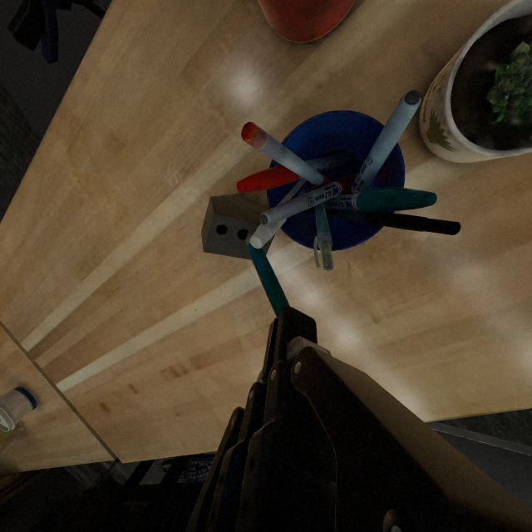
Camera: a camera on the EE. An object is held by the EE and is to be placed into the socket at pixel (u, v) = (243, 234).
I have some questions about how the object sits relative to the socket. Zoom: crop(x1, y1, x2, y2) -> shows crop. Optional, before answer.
crop(190, 180, 290, 280)
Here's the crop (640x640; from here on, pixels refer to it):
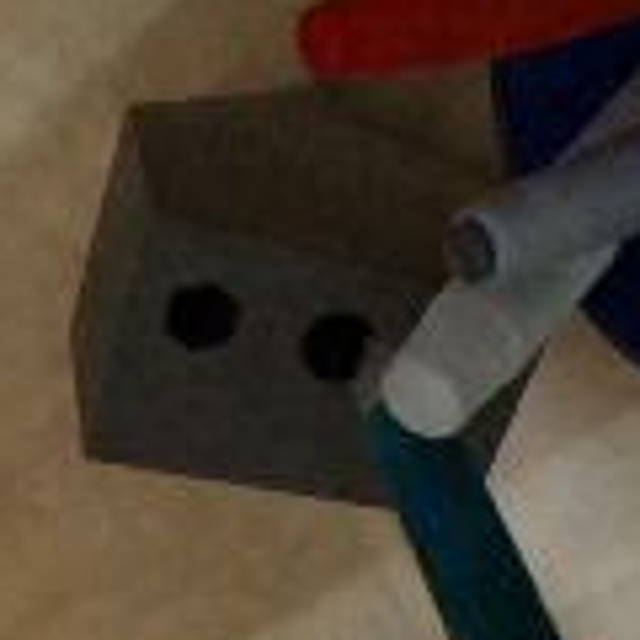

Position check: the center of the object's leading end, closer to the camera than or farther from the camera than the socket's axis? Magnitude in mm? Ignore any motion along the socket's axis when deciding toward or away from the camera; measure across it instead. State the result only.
6 mm closer

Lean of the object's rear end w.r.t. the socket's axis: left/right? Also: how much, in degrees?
0.5° right

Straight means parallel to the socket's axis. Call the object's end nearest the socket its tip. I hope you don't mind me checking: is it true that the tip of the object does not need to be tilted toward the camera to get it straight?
Yes

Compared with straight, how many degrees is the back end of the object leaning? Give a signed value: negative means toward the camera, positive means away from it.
+14.1°

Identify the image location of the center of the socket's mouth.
[339, 347]

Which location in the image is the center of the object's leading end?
[367, 338]

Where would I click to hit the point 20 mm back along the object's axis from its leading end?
[418, 450]

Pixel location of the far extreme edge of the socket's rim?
[353, 378]

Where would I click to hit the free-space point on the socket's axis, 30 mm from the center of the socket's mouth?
[390, 470]

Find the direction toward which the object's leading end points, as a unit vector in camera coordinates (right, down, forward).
[-0.35, -0.74, 0.58]

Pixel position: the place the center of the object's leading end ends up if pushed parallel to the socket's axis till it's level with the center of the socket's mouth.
[350, 300]

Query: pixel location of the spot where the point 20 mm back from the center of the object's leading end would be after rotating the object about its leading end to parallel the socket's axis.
[404, 421]

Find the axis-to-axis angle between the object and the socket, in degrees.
14.1
